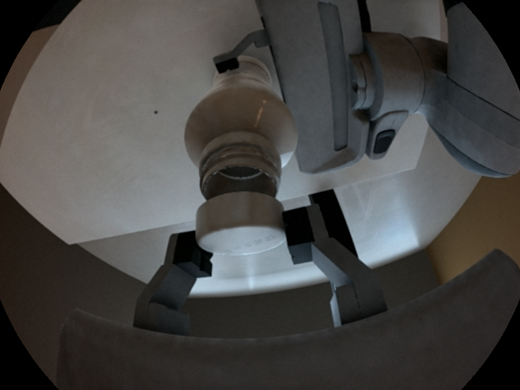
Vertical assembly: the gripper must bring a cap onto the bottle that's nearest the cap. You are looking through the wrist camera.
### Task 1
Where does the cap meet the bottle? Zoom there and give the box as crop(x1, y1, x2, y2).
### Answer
crop(160, 130, 300, 270)
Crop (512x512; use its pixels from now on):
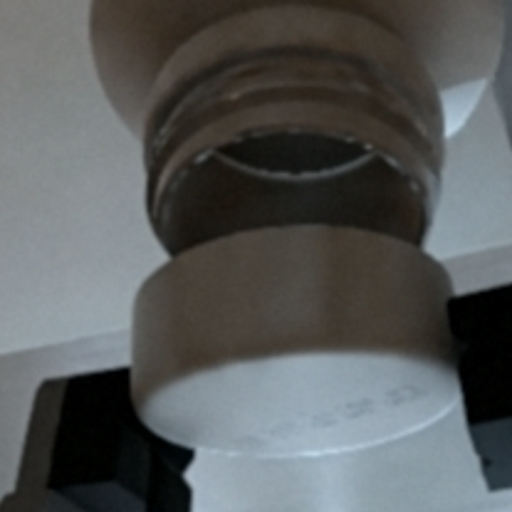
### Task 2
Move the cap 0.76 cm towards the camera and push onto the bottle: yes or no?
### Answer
No. Tilt the cap's rear end 3° left and 9° towards the camera, pivoting on its leading end. Then make that move, and push it straight on.
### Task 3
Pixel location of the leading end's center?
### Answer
x=294, y=312
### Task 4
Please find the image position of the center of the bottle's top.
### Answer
x=294, y=232
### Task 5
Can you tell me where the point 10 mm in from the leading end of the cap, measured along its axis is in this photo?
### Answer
x=300, y=390
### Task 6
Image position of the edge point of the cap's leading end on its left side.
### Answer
x=135, y=320
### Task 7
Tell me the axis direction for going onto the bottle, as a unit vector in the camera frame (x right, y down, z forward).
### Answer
[-0.07, -0.75, 0.66]
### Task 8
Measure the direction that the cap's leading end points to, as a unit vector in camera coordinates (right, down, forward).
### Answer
[-0.12, -0.84, 0.53]
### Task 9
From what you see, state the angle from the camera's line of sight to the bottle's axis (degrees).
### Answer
48°
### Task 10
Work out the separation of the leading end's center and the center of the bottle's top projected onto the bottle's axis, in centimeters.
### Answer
0.61 cm
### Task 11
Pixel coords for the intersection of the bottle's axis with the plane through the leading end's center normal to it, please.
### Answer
x=294, y=273
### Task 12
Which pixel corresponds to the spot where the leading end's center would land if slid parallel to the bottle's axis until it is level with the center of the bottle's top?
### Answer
x=293, y=273
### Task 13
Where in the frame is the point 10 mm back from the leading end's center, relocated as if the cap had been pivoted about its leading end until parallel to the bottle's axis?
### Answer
x=294, y=385
